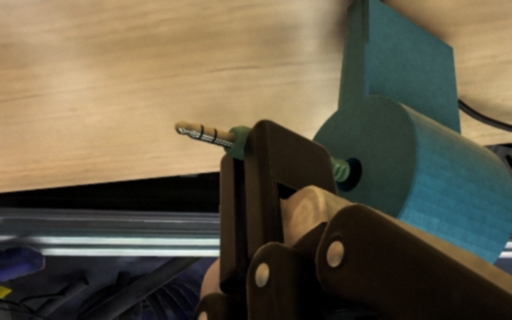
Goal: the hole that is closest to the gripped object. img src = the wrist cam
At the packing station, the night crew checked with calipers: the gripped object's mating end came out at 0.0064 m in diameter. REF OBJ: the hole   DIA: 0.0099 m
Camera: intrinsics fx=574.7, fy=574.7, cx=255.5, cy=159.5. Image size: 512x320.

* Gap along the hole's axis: 5.1 mm
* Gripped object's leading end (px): (342,171)
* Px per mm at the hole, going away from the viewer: 2.4
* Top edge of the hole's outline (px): (355,158)
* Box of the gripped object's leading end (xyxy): [334, 160, 350, 181]
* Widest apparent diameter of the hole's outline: 36 px
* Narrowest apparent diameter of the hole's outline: 23 px
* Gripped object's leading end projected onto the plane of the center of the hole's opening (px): (355,176)

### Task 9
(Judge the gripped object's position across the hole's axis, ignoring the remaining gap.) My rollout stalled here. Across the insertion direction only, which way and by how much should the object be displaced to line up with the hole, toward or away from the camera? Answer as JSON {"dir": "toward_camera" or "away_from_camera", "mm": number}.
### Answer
{"dir": "away_from_camera", "mm": 2.9}

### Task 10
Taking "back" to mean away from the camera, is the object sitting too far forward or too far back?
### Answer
too far forward
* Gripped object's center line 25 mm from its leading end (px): (269,151)

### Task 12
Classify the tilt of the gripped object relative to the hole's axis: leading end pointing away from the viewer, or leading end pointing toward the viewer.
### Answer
Away

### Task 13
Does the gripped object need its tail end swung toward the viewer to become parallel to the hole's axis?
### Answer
No
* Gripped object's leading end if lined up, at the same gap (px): (335,169)

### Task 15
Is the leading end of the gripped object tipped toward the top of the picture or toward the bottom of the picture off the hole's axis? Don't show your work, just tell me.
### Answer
Up

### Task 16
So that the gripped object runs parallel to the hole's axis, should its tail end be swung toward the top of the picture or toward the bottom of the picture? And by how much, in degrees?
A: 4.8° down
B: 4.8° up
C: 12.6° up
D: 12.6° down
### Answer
B
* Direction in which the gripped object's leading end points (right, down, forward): [0.79, 0.20, 0.58]
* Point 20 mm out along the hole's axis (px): (293,152)
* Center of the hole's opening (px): (348,174)
